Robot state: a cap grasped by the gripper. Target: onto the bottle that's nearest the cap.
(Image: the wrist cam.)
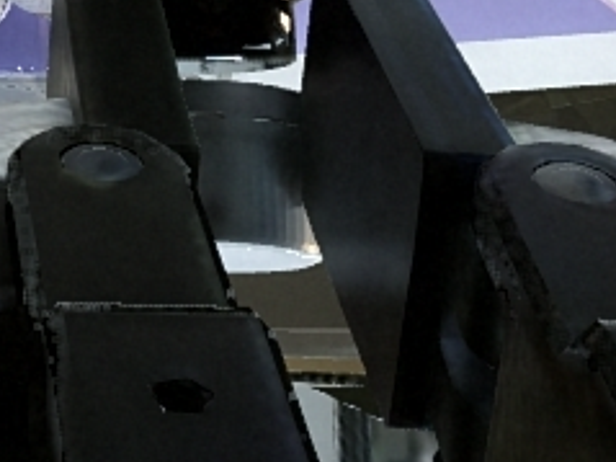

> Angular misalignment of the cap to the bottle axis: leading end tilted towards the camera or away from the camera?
away
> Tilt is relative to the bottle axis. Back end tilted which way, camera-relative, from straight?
Toward the camera.
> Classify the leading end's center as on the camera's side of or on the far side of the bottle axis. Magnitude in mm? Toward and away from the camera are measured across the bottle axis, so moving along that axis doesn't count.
far side, 0.3 mm
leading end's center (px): (201, 102)
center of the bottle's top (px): (206, 60)
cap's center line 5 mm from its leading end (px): (201, 158)
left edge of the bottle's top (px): (116, 60)
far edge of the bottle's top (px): (206, 74)
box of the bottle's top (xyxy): [117, 45, 296, 74]
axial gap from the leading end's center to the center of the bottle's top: 3.8 mm
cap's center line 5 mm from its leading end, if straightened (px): (202, 158)
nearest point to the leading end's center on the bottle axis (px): (207, 102)
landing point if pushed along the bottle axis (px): (200, 61)
